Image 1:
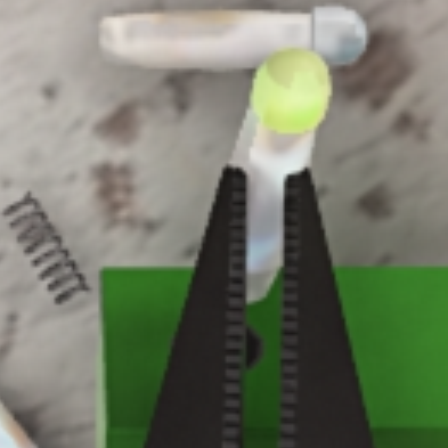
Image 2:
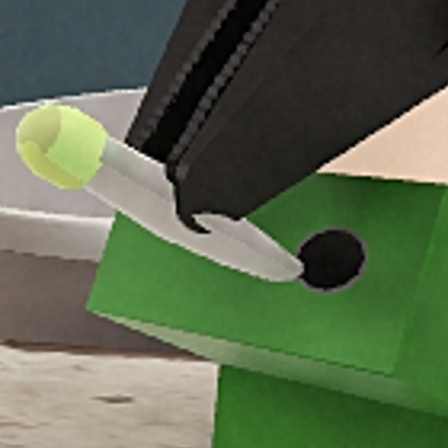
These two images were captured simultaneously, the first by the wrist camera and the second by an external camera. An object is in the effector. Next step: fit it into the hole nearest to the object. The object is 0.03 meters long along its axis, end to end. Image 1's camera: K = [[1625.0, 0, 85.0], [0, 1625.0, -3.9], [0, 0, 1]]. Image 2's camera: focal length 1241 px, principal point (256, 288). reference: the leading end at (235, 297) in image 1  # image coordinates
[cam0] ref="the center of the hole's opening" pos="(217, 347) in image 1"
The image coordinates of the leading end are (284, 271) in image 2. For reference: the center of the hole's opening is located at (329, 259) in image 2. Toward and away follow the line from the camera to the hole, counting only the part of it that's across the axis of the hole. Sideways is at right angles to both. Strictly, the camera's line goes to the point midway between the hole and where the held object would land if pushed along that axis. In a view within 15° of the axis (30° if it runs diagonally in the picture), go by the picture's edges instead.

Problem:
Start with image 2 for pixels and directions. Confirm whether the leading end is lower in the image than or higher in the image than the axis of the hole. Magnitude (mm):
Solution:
Lower, 2.9 mm
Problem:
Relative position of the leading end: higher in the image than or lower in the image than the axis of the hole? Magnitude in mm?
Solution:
Lower, 2.9 mm
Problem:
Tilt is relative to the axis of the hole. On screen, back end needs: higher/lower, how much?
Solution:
Lower, 1.8°
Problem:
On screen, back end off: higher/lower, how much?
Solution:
Higher, 1.8°
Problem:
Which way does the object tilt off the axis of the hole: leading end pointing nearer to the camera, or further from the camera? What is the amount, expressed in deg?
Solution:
Nearer, 4.8°
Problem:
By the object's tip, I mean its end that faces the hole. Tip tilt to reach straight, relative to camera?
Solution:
4.8° away from the camera.
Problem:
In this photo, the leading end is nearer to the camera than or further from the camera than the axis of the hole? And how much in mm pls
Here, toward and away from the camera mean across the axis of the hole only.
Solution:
Further, 0.9 mm
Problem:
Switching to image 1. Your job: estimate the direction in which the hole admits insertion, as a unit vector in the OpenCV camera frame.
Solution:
[-0.01, 0.76, 0.65]
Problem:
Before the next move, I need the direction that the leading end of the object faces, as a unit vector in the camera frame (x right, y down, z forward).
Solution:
[-0.09, 0.72, 0.69]
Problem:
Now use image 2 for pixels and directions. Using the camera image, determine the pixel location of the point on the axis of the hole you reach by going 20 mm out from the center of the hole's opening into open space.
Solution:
(190, 181)
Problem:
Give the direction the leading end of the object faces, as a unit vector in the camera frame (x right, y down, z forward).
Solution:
[0.63, 0.35, 0.70]
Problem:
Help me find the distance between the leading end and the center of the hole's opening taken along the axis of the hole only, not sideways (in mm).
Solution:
3.7 mm
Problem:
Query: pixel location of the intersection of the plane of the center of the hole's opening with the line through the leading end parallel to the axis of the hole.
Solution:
(307, 284)
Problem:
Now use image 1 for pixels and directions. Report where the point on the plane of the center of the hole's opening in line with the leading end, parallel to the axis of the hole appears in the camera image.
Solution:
(232, 323)
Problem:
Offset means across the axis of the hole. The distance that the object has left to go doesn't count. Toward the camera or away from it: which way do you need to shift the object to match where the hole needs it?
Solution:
Toward
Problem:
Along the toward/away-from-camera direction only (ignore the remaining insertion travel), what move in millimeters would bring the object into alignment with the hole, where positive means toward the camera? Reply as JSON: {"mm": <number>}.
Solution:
{"mm": 2.8}
